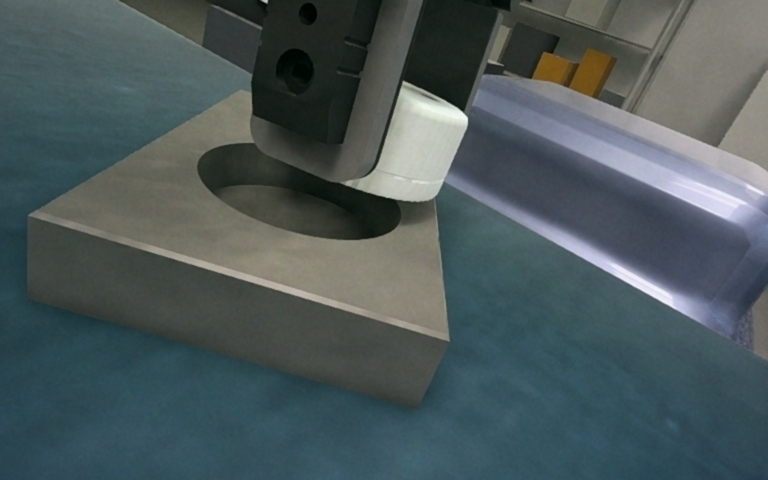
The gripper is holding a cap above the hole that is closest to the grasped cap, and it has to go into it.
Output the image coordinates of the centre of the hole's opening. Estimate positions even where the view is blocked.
(304, 185)
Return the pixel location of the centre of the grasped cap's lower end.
(349, 157)
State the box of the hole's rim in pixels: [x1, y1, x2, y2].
[197, 143, 401, 240]
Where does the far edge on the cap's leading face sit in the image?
(352, 138)
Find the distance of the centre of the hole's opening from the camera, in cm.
10.6 cm
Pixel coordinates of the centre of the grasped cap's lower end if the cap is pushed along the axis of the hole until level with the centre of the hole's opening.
(342, 182)
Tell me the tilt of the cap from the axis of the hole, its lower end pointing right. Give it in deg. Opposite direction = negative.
-4
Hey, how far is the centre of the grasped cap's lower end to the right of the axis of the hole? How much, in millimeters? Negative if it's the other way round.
+7.3
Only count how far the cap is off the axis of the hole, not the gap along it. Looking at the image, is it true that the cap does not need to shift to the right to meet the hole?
Yes
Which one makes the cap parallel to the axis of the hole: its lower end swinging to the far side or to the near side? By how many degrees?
far side, 4°
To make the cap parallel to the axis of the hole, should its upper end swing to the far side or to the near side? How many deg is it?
near side, 4°
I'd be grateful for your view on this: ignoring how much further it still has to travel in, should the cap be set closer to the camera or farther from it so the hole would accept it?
closer
